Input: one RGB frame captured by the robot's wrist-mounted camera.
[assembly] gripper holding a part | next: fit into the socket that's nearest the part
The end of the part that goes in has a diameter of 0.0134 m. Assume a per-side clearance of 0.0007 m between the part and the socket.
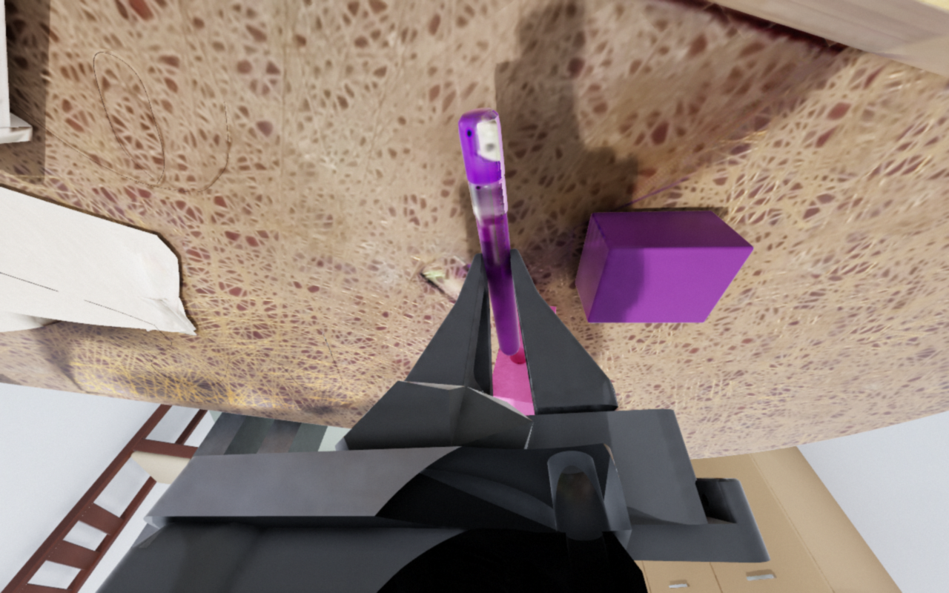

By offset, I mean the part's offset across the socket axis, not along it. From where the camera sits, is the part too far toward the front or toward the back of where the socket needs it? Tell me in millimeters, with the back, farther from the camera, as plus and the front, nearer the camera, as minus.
-16.6 mm
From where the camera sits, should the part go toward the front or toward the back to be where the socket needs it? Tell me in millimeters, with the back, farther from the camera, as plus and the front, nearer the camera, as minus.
+16.6 mm
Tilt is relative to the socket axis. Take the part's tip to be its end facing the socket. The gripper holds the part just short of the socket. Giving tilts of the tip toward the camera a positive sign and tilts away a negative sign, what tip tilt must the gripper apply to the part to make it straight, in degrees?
+3.2°
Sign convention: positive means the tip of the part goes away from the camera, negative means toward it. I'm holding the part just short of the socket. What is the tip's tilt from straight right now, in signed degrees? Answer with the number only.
3.2
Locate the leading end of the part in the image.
(509, 348)
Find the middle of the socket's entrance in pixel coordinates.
(519, 355)
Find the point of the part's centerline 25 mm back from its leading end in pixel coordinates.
(506, 323)
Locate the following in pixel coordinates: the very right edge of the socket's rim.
(529, 354)
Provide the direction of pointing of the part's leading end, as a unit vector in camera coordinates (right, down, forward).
[0.16, 0.70, 0.70]
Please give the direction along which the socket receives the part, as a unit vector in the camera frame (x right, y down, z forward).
[0.16, 0.73, 0.66]
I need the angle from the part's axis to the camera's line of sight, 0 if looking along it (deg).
34.9 deg
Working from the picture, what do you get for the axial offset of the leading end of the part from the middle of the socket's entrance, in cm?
3.10 cm
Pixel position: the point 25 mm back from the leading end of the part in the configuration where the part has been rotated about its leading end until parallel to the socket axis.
(506, 321)
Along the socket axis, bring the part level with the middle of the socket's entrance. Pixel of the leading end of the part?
(513, 375)
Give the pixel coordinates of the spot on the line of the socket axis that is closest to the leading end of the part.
(516, 327)
